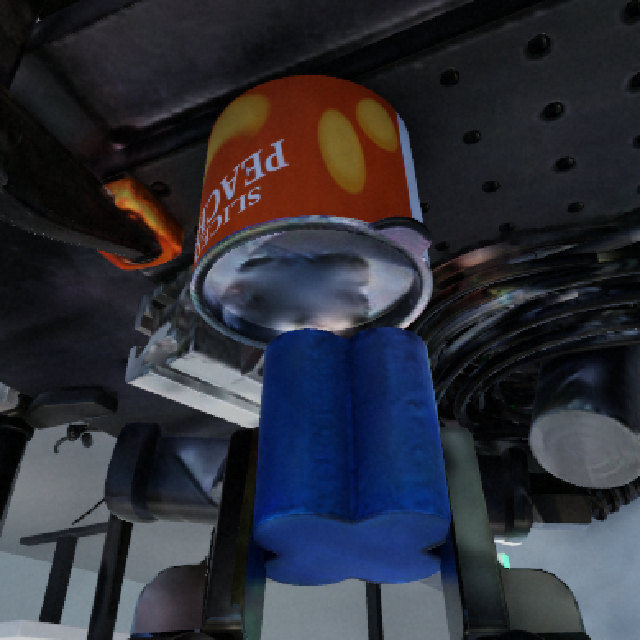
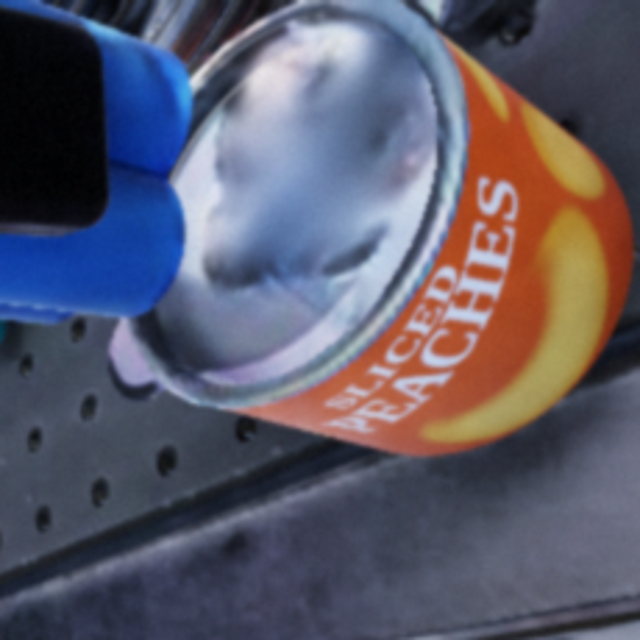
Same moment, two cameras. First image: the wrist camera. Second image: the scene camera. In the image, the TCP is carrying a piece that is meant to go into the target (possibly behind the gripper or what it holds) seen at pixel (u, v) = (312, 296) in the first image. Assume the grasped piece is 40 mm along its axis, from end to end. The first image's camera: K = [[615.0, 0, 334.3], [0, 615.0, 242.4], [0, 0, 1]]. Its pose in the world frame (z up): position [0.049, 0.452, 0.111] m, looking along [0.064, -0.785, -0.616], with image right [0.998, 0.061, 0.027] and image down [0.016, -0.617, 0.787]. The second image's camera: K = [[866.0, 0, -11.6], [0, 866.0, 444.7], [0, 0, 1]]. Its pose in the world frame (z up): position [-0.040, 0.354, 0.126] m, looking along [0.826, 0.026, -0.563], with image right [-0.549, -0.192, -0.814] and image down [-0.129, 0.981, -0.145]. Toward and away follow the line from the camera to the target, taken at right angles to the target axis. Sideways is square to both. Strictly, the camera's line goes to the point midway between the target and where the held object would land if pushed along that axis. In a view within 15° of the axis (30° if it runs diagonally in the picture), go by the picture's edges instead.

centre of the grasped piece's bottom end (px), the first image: (345, 375)
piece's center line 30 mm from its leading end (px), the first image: (350, 501)
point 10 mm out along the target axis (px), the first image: (313, 329)
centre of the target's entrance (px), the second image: (256, 205)
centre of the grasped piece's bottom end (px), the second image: (96, 196)
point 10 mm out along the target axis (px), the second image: (213, 185)
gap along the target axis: 26 mm
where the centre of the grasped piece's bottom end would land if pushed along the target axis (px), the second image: (212, 244)
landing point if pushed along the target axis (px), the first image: (341, 284)
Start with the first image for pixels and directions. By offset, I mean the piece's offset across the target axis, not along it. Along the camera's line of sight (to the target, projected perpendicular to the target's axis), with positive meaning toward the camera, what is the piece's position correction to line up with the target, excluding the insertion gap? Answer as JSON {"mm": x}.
{"mm": -5}
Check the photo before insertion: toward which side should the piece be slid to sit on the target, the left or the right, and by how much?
The left, 8 mm
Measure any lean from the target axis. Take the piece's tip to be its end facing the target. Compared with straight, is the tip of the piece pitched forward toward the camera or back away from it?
The tip is pitched back away from the camera.
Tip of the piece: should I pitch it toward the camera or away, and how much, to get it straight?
Toward, 8.1°
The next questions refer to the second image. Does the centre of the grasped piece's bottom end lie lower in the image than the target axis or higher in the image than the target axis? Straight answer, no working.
lower
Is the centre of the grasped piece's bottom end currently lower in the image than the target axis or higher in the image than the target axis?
lower
